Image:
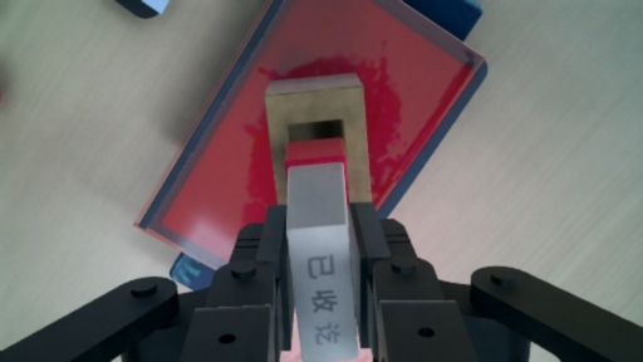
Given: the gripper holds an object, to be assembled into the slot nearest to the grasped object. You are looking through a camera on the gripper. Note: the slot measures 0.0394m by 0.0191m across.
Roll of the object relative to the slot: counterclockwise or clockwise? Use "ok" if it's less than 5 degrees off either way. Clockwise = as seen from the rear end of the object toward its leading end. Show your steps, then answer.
Across its leading end, its midline runs from [293, 197] to [346, 192]
Matched to the slot, that would run from [293, 197] to [346, 192]
So it's rolled about 0°
Final answer: ok
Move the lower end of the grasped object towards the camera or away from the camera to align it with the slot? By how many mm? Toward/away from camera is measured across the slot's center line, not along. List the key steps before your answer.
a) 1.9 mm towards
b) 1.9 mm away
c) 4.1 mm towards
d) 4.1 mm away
Leading end at [320, 195], slot at [319, 181]
Gap along the axis ≈ 1.7 mm
Pushed straight in, it lands at [319, 193]
Its miss has a component of 12.1 px away from the camera
Scale that way ≈ 2.92 px/mm
Offset = 12.1 / 2.92 = 4.1 mm
Final answer: c
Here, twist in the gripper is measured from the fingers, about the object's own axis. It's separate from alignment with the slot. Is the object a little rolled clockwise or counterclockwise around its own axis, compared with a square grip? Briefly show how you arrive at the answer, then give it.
Across its leading end, its midline runs from [293, 197] to [346, 192]
Square in the fingers, that would run from [293, 195] to [346, 194]
So it's rolled about 4° counterclockwise
Final answer: counterclockwise
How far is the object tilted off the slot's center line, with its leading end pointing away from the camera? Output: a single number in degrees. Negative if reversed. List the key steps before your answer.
If it were straight, the object would be seen about 19° from end-on
It's seen about 20° from end-on
Its rear end leans 20 - 19 = 1° away from the camera, so its leading end points towards the camera
Final answer: -1
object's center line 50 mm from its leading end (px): [322, 267]
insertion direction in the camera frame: [-0.02, -0.30, 0.95]
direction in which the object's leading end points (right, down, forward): [-0.02, -0.33, 0.95]
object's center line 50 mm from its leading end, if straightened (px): [323, 261]
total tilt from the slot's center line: 2 degrees
